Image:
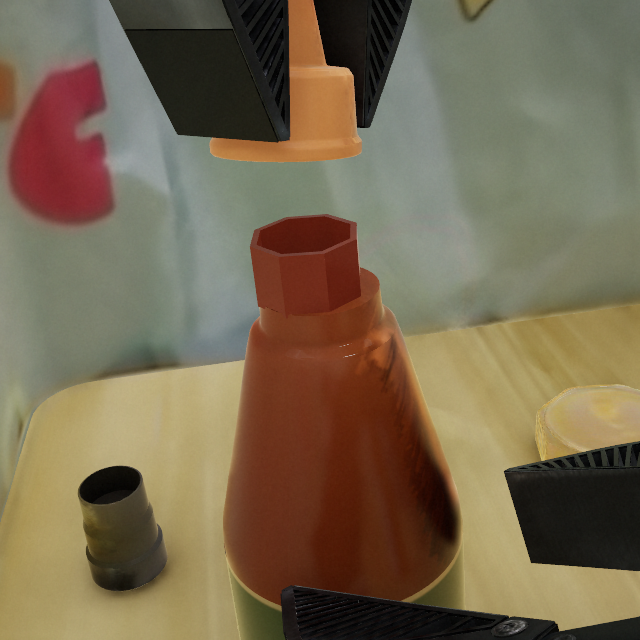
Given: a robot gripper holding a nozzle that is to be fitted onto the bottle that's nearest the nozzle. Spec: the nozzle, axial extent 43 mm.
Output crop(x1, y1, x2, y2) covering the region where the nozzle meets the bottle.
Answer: crop(160, 40, 430, 310)
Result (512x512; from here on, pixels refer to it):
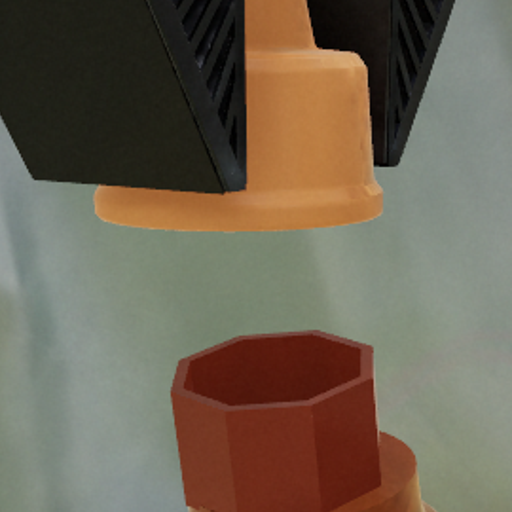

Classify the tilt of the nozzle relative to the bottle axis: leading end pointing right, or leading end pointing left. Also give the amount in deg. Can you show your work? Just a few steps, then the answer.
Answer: Leading end at (239, 214)
10 mm back along its center line: (238, 123)
If it were straight, that would be at (229, 126)
The difference has a component of 8.7 px right
At about 9.07 px/mm, that's 8.7 / 9.07 = 1.0 mm
Its upper end leans asin(1.0 / 10) = 6° that way, so its leading end points left
So: Left, 6°

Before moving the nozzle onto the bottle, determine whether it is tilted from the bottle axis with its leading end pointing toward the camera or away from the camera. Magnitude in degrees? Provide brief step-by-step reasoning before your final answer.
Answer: Leading end at (239, 214)
10 mm back along its center line: (238, 123)
If it were straight, that would be at (229, 126)
The difference has a component of 3.8 px away from the camera
At about 2.18 px/mm, that's 3.8 / 2.18 = 1.7 mm
Its upper end leans asin(1.7 / 10) = 10° that way, so its leading end points toward the camera
So: Toward, 10°

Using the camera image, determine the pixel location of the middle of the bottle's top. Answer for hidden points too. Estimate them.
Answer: (273, 368)

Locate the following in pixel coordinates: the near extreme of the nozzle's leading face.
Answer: (243, 232)

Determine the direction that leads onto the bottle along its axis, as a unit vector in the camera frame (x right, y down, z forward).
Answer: [0.09, 0.88, 0.46]

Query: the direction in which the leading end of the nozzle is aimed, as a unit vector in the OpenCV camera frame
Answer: [0.00, 0.96, 0.29]

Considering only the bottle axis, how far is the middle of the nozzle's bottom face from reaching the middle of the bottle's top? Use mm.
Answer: 18.3 mm

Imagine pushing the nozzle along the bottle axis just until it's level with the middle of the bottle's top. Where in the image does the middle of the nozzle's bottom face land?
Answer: (256, 365)

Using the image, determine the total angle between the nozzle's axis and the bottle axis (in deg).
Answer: 11°
